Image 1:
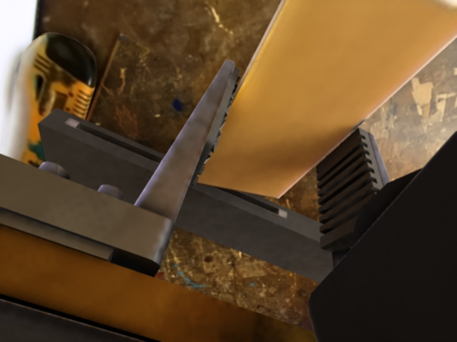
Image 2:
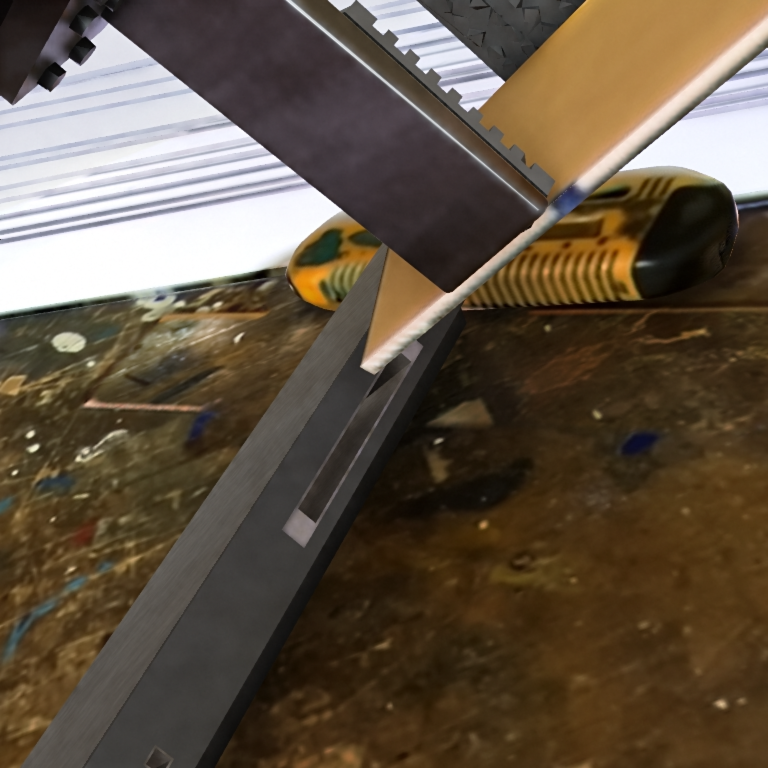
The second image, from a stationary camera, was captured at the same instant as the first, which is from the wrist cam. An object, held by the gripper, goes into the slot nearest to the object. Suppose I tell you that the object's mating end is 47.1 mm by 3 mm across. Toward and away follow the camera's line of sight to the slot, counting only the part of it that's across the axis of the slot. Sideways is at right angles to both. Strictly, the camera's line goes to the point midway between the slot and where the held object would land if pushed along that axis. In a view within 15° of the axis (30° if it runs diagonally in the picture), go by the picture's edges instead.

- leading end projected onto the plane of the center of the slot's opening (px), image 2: [322, 336]
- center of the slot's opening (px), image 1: [244, 197]
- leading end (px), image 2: [388, 275]
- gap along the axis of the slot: 23.8 mm
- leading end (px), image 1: [237, 188]
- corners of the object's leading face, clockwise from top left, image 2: [401, 186], [414, 194], [373, 375], [359, 367]

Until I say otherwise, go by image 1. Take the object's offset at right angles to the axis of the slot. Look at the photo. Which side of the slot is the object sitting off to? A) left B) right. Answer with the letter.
A

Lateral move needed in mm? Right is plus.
6.1 mm
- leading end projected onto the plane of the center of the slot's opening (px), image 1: [219, 211]

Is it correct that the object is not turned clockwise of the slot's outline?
Yes

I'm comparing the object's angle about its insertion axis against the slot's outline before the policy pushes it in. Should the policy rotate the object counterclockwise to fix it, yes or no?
No.
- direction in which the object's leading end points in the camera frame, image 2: [-0.54, 0.44, 0.71]
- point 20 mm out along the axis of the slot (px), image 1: [260, 179]

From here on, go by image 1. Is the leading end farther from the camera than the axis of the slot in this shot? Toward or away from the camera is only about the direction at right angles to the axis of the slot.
no

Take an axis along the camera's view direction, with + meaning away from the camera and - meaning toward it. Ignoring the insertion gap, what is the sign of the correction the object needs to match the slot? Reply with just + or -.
+
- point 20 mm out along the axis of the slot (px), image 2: [417, 384]
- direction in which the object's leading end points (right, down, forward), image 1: [-0.39, 0.57, 0.72]

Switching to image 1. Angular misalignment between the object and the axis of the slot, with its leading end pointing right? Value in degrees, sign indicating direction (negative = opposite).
-1

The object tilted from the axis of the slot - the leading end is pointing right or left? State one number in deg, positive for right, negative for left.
-1
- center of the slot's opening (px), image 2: [358, 430]
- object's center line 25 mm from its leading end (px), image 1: [261, 158]
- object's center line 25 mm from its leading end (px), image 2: [467, 202]
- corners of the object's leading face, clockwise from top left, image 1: [191, 177], [276, 194], [277, 199], [191, 182]
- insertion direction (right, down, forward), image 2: [-0.55, 0.45, 0.70]
